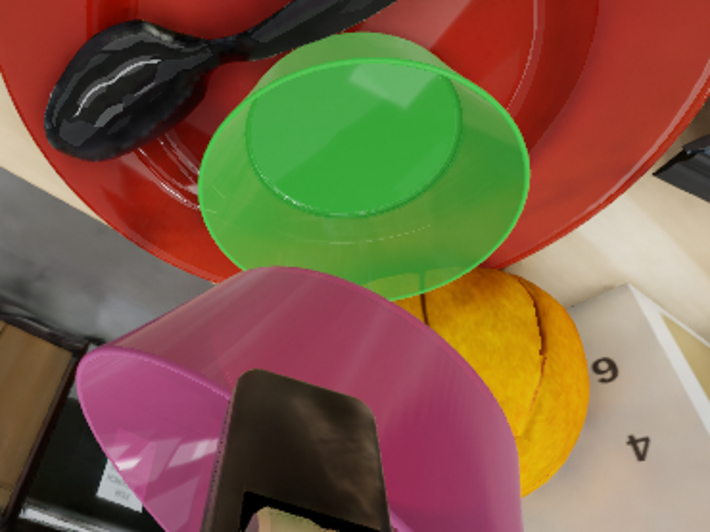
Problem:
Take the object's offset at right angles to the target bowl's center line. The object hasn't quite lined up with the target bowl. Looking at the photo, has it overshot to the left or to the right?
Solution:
It has overshot to the left.

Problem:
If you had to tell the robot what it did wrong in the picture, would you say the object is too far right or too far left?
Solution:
I'd say it's too far left.

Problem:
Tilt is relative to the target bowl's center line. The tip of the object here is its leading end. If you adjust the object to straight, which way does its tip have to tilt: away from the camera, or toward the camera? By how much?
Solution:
Toward the camera, 11 degrees

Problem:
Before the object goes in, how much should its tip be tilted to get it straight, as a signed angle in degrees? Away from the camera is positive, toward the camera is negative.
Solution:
-11°

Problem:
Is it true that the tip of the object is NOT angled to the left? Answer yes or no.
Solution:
yes

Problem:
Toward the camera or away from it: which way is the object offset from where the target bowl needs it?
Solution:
Away

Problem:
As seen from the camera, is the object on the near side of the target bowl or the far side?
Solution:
far

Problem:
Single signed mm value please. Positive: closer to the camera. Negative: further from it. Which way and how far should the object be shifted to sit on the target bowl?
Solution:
13.7
